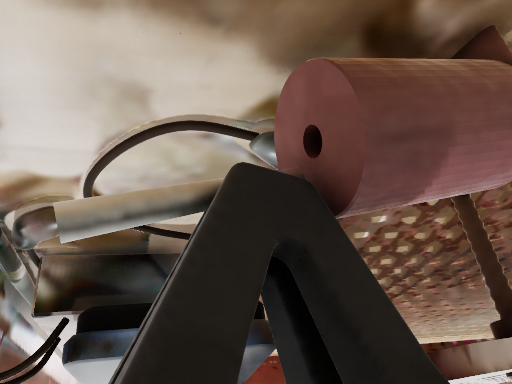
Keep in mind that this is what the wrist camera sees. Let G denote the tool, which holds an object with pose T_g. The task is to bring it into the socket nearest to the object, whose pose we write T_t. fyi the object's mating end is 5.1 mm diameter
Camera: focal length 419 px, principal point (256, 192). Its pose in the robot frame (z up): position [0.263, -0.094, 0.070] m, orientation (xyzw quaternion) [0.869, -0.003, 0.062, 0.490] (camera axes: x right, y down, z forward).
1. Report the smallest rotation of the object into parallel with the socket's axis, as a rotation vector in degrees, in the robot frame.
[-1, -2, -1]
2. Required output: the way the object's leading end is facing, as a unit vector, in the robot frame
[0.94, -0.23, -0.26]
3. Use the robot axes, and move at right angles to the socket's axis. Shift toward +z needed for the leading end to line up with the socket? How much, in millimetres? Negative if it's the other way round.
-3.8
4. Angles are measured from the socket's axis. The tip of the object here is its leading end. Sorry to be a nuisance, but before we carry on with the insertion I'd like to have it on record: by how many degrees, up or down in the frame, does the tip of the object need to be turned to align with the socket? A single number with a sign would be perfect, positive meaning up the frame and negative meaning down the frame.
-2.4°
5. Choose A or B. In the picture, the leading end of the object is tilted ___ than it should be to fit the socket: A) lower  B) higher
B
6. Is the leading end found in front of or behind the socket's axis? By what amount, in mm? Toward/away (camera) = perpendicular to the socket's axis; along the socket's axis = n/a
behind, 2.5 mm
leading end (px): (298, 178)
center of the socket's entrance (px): (312, 141)
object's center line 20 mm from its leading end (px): (192, 198)
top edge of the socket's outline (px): (310, 124)
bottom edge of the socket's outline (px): (314, 158)
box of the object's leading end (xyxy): [292, 167, 305, 190]
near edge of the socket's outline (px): (322, 139)
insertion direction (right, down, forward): [0.89, -0.13, 0.43]
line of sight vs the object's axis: 58.8°
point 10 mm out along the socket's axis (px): (261, 146)
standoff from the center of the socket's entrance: 2.1 mm
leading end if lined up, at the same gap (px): (302, 142)
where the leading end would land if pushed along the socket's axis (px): (308, 177)
